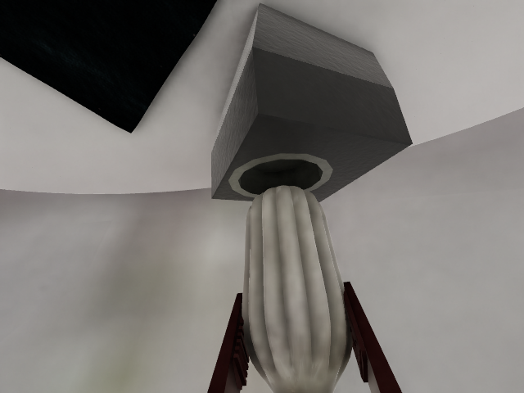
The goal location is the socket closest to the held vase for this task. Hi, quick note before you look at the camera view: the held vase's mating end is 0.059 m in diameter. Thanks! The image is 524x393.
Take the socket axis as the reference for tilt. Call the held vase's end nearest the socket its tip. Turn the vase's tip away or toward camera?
toward

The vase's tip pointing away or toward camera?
away

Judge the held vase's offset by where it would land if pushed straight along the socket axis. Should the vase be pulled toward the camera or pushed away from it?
pulled

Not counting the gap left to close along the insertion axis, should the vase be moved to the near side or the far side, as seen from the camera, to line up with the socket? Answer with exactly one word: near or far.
near
